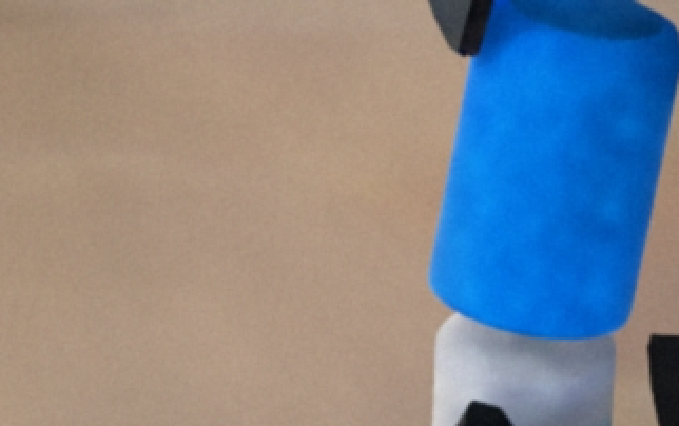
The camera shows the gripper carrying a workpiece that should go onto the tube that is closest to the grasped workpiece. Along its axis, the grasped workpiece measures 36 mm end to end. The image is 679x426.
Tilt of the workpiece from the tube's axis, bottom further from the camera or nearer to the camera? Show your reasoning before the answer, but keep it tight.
If it were straight, the workpiece would be seen about 59° from end-on
It's seen about 68° from end-on
Its top leans 68 - 59 = 9° further from the camera, so its bottom points nearer to the camera
Final answer: nearer

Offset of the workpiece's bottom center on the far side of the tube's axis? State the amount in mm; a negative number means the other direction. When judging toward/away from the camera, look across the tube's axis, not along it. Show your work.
Bottom at [528, 295], tube at [526, 337]
Gap along the axis ≈ 6.0 mm
Pushed straight on, it lands at [526, 338]
Its miss has a component of 0.9 px nearer to the camera
Scale that way ≈ 4.34 px/mm
Offset = 0.9 / 4.34 = 0.2 mm
Final answer: -0.2

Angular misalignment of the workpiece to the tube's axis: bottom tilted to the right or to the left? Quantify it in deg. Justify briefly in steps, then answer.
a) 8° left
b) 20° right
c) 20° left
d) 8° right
Bottom at [528, 295]
30 mm back along its center line: [576, 60]
If it were straight, that would be at [540, 70]
The difference has a component of 35.9 px to the right
At about 8.68 px/mm, that's 35.9 / 8.68 = 4.1 mm
Its top leans asin(4.1 / 30) = 8° that way, so its bottom points to the left
Final answer: a

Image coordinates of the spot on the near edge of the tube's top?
[524, 386]

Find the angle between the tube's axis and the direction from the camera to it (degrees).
59°

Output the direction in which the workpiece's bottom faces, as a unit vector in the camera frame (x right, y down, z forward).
[-0.17, 0.88, 0.44]

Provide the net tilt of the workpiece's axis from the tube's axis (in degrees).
11°
